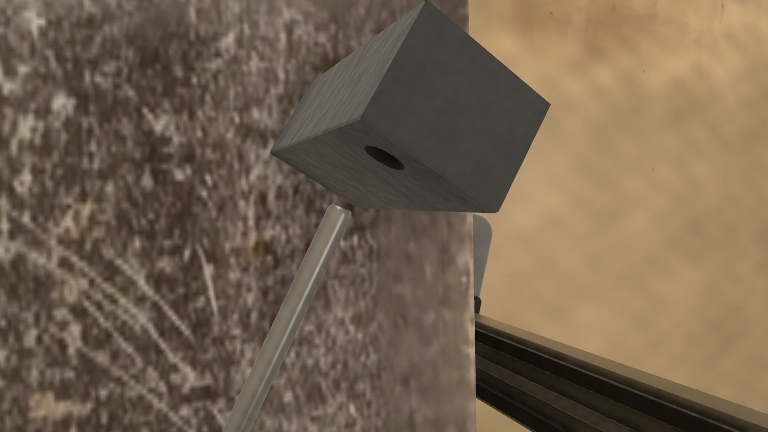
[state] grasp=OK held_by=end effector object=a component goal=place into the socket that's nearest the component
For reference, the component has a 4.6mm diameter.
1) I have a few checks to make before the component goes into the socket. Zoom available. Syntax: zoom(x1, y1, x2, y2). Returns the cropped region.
zoom(180, 110, 480, 410)
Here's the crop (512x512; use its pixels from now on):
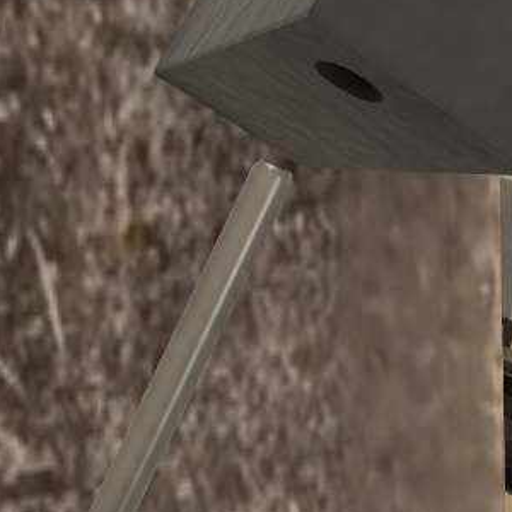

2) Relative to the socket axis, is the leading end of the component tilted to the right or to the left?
left

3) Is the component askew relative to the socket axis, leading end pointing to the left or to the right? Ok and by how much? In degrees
left, 3°

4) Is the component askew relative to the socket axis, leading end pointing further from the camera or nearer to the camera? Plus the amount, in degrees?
nearer, 13°

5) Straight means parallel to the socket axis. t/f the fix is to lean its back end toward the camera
true

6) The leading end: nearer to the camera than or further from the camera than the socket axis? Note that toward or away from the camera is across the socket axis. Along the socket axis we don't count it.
further

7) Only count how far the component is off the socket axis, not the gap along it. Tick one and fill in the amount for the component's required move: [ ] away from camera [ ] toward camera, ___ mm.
Toward camera, 2.8 mm
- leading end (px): [276, 166]
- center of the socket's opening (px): [348, 82]
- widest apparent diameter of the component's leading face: 43 px
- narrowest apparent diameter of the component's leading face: 3 px
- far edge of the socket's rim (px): [343, 90]
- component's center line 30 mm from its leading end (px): [156, 418]
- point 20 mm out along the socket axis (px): [257, 250]
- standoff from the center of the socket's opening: 11.0 mm
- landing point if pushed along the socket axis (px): [325, 77]
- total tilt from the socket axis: 13°
